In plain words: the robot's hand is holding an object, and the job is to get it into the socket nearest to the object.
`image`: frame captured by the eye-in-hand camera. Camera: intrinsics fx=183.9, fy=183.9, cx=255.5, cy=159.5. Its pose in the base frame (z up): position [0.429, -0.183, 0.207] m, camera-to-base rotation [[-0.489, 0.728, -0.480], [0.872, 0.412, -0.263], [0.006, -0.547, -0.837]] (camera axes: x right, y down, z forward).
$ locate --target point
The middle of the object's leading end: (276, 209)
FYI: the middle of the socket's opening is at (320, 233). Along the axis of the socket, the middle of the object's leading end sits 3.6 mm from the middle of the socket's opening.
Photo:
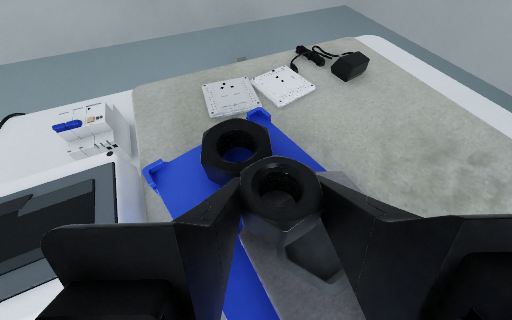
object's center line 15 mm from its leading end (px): (278, 196)
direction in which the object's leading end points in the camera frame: [0.02, 0.67, 0.74]
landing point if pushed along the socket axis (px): (276, 211)
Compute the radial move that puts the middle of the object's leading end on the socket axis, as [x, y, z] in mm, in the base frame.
[-0.8, 29.4, 0.0]
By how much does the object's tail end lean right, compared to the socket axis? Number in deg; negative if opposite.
-1
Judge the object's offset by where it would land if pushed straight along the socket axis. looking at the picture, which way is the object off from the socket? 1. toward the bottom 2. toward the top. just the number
2
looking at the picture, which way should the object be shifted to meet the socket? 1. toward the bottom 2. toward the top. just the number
1
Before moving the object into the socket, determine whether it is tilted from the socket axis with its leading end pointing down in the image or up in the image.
down
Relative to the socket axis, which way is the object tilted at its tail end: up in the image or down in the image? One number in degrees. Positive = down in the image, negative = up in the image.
-9
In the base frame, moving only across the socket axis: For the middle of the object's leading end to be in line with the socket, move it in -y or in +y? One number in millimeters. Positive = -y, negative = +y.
-29.4
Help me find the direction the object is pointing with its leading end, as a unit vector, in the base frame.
[0.13, 0.10, -0.99]
